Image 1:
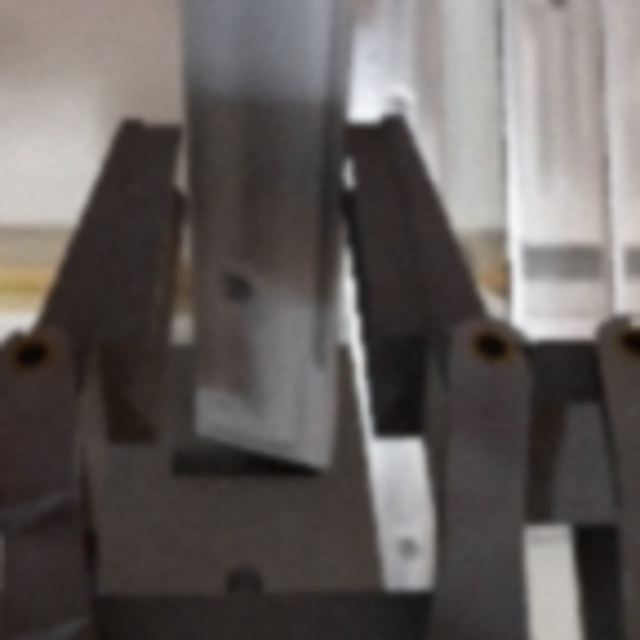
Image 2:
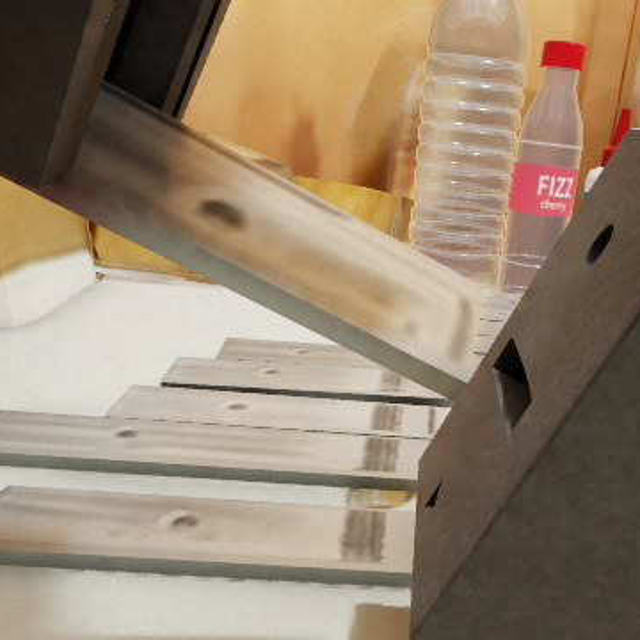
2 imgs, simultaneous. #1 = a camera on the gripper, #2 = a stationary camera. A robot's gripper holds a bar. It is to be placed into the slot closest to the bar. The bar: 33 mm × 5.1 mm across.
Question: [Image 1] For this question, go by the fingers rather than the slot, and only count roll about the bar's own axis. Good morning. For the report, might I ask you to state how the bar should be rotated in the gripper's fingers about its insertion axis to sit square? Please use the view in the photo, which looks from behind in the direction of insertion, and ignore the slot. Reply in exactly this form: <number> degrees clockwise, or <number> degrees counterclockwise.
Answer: 17 degrees counterclockwise

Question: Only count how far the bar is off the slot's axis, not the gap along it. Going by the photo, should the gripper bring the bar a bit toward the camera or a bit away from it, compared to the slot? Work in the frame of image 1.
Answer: A bit away from the camera, 2 mm.

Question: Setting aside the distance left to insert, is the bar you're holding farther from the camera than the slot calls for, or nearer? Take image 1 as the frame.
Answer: Nearer

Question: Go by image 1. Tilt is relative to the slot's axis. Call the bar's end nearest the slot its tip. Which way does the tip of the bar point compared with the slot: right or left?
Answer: Right

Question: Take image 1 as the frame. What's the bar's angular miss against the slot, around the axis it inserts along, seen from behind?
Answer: 18 degrees clockwise

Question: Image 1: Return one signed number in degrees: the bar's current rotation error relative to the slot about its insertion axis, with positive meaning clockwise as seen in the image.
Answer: 18

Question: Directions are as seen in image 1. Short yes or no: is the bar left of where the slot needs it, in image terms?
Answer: No
